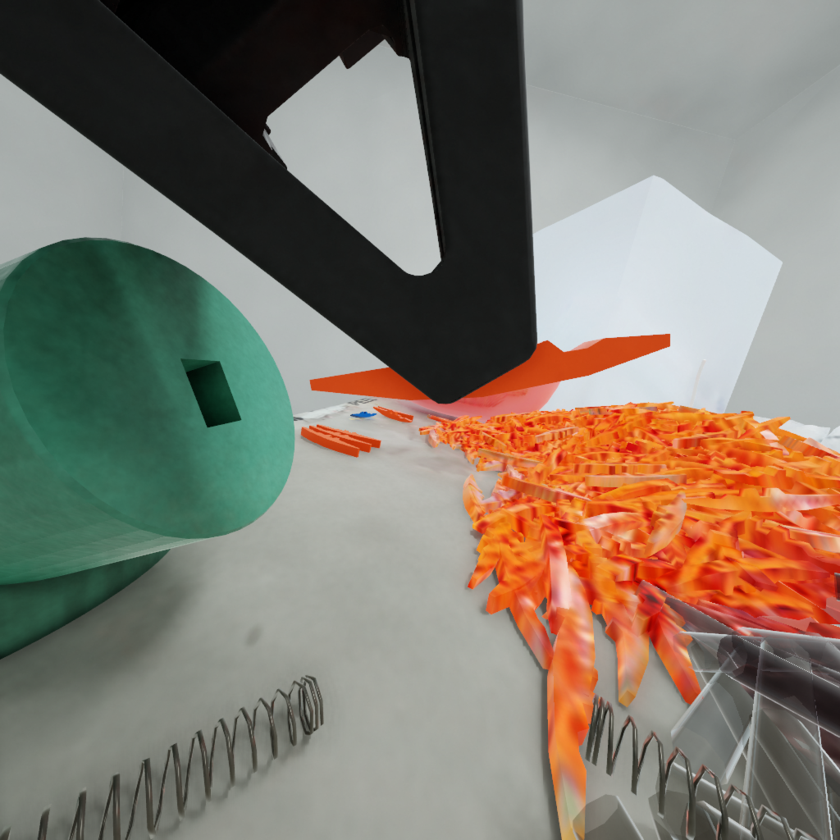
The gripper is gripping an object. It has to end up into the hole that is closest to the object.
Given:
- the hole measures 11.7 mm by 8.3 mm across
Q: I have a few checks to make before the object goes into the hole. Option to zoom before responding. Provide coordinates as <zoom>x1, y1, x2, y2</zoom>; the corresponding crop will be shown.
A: <zoom>30, 230, 500, 700</zoom>
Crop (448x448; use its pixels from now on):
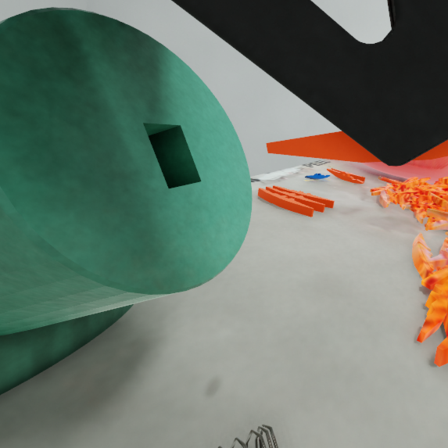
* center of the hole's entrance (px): (174, 154)
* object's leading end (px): (274, 148)
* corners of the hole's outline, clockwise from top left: (142, 122), (180, 125), (201, 181), (168, 188)
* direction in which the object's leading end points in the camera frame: [-0.99, 0.12, 0.10]
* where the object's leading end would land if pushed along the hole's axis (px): (160, 182)
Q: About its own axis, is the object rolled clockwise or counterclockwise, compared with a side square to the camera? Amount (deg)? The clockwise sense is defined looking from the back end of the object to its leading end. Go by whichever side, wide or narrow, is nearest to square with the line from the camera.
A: 0°
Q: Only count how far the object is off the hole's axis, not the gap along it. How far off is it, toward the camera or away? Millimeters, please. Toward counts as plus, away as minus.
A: +5.8 mm
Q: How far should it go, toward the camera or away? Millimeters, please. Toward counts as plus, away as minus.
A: -5.8 mm
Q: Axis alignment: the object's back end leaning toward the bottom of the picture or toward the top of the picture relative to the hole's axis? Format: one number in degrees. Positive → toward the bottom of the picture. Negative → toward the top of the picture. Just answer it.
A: 8
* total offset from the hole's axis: 7.0 mm
